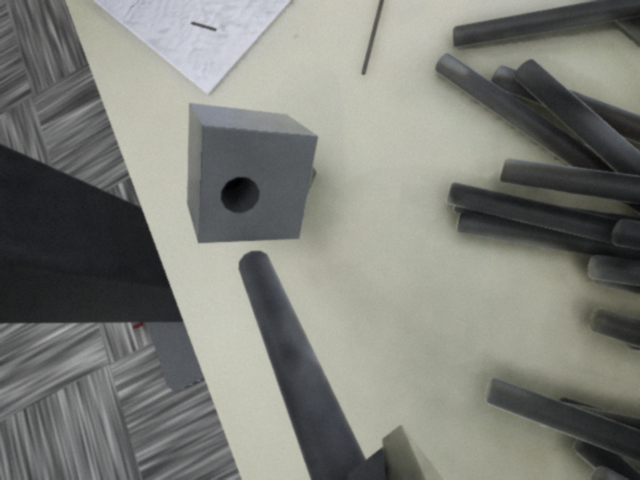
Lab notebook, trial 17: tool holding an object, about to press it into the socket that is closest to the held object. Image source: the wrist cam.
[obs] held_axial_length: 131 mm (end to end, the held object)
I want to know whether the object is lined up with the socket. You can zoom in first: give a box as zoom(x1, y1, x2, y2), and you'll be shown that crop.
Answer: zoom(130, 130, 320, 320)
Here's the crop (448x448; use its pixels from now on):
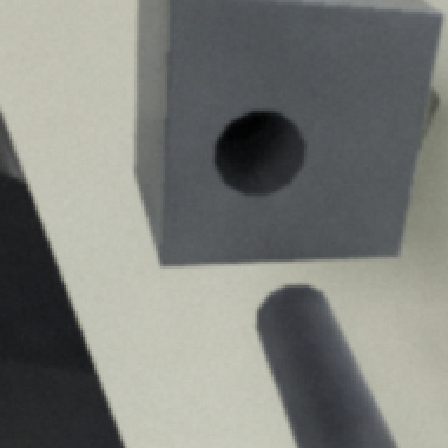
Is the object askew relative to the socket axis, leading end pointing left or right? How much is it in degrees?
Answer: right, 2°
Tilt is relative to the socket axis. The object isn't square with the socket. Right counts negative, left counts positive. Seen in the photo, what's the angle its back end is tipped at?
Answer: 2°
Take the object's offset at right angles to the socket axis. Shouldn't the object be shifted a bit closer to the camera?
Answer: Yes
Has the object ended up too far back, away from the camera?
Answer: Yes
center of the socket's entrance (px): [260, 154]
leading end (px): [291, 310]
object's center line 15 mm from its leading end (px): [316, 372]
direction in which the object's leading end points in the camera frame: [-0.37, -0.50, 0.78]
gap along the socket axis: 12.0 mm
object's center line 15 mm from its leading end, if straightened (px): [320, 371]
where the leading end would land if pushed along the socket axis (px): [271, 269]
